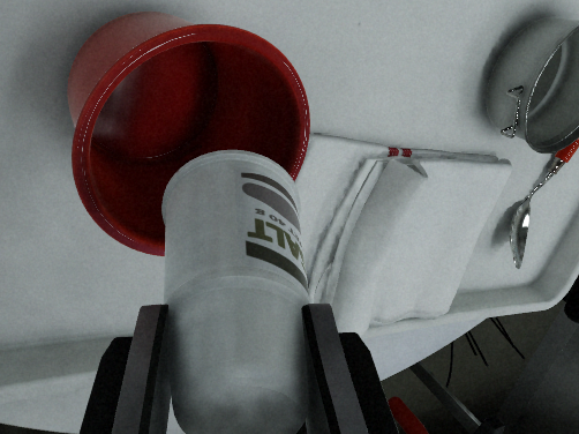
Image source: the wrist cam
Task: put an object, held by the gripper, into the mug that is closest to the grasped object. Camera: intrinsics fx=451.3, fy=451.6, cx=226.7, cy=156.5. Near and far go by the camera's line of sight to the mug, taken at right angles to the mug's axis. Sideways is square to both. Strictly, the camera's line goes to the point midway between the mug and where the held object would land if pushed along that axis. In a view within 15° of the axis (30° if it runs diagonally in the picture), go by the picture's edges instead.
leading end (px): (231, 208)

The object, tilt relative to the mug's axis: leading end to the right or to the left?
right

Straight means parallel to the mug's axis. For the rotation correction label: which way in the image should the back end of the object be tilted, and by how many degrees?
Right, 22°
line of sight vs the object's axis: 38 degrees
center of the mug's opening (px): (204, 153)
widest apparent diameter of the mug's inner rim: 227 px
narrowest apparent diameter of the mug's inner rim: 192 px
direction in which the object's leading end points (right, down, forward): [-0.01, -0.52, 0.86]

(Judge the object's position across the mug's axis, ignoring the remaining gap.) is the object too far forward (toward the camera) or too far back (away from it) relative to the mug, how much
too far back, 8.5 mm

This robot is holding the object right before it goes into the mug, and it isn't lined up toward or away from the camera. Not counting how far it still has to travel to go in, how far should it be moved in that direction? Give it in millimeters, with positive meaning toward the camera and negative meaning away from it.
+8.5 mm
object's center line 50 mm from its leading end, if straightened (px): (316, 309)
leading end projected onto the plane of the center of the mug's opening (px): (205, 177)
